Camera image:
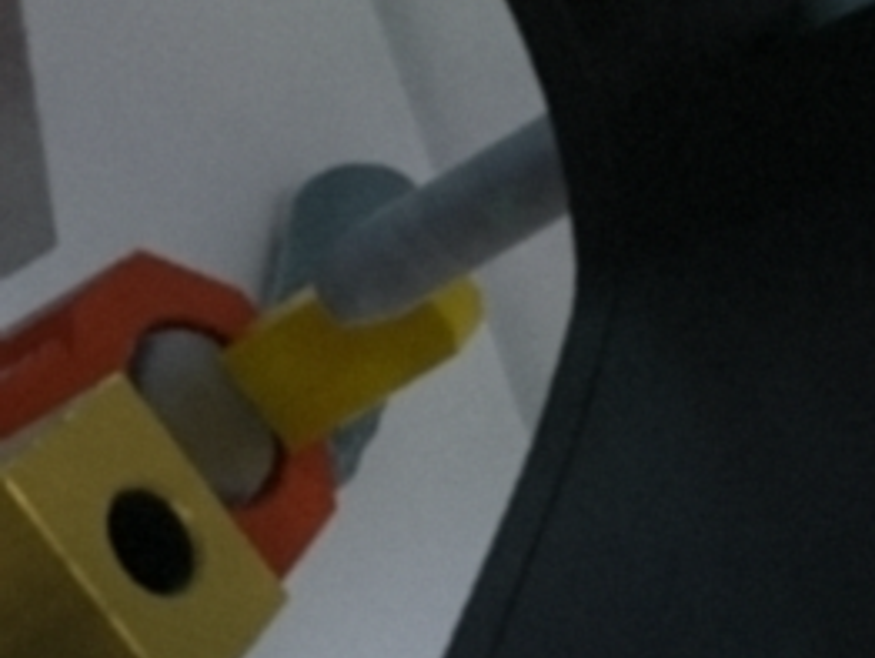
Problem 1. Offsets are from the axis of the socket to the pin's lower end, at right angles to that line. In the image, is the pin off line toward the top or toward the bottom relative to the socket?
Toward the top

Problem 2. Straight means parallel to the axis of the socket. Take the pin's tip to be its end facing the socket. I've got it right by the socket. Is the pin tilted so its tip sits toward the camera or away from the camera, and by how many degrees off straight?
Tip toward the camera, 7°

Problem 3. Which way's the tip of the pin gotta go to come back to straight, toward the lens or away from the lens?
Away
